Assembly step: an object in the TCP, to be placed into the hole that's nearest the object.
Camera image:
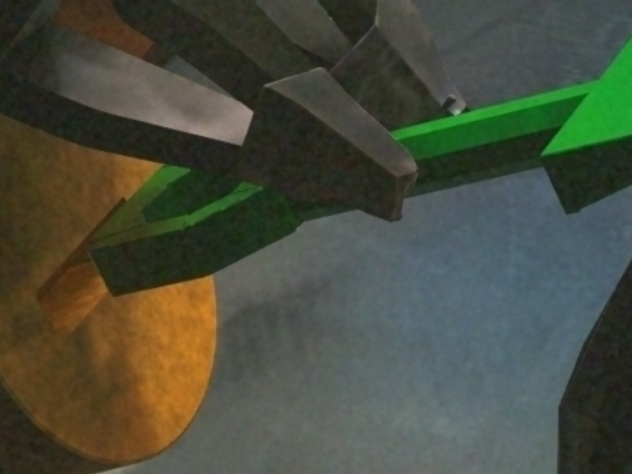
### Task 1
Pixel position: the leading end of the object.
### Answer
[134, 227]
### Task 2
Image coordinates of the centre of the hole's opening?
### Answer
[93, 267]
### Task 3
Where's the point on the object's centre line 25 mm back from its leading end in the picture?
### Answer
[229, 205]
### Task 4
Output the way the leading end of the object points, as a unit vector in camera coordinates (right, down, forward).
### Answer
[-0.78, 0.16, 0.61]
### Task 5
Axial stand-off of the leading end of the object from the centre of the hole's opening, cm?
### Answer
1.23 cm
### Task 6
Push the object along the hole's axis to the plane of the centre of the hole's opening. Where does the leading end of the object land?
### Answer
[89, 242]
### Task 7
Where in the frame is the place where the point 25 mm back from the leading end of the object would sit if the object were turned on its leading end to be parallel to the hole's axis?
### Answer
[230, 197]
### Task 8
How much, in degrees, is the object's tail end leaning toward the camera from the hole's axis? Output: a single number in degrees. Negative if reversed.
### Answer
+2
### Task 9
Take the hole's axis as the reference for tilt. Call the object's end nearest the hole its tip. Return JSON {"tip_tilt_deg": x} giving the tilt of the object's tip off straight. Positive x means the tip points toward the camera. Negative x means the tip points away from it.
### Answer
{"tip_tilt_deg": -2}
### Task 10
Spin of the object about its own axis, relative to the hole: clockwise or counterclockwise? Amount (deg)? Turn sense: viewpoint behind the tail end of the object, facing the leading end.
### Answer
0 degrees
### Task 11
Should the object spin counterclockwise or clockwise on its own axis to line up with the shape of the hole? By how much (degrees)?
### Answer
0 degrees
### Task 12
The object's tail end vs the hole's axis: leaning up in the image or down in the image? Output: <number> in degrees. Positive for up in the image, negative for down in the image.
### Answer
-3
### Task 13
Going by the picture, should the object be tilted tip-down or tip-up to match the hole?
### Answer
tip-down
